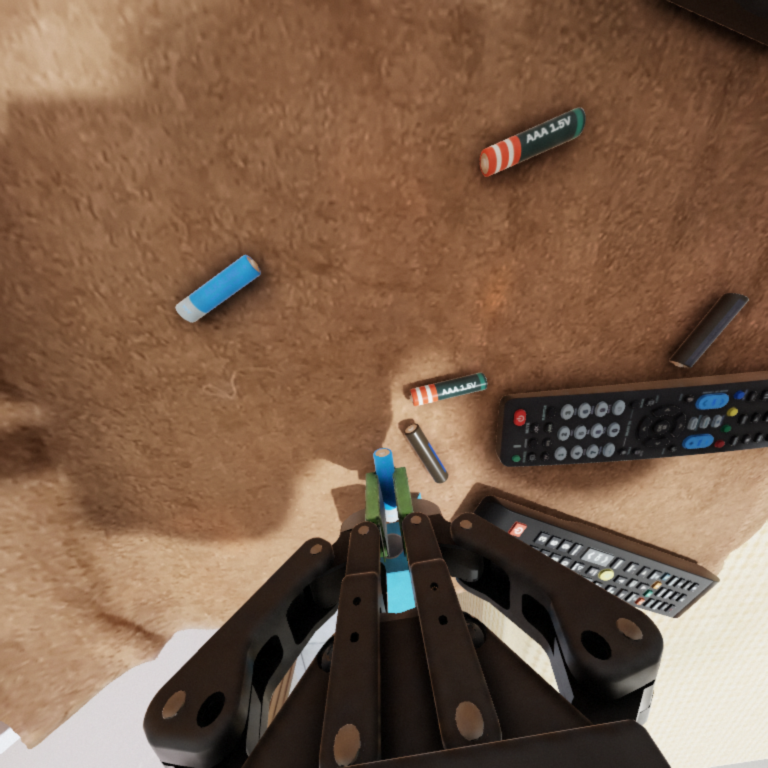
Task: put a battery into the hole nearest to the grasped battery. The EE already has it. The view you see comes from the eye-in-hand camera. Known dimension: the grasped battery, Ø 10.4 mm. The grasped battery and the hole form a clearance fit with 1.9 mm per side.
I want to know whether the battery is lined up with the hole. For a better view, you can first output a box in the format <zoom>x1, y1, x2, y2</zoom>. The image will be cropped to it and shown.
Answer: <zoom>340, 450, 460, 570</zoom>
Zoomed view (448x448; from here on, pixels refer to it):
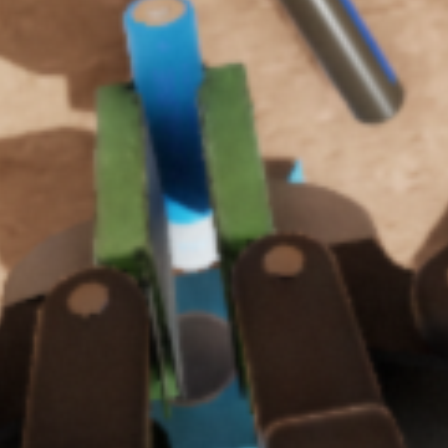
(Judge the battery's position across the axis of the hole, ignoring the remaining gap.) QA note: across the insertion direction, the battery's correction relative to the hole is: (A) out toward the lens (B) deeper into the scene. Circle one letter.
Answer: A
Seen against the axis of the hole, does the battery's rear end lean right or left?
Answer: Right
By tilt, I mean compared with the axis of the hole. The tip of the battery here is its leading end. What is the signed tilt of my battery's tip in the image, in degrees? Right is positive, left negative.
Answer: -3.9°
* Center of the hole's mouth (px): [191, 356]
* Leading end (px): [193, 245]
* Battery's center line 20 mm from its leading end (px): [178, 141]
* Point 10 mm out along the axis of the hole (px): [179, 308]
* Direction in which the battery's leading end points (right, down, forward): [0.13, 0.94, 0.30]
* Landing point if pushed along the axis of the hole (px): [205, 296]
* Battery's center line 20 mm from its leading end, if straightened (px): [170, 146]
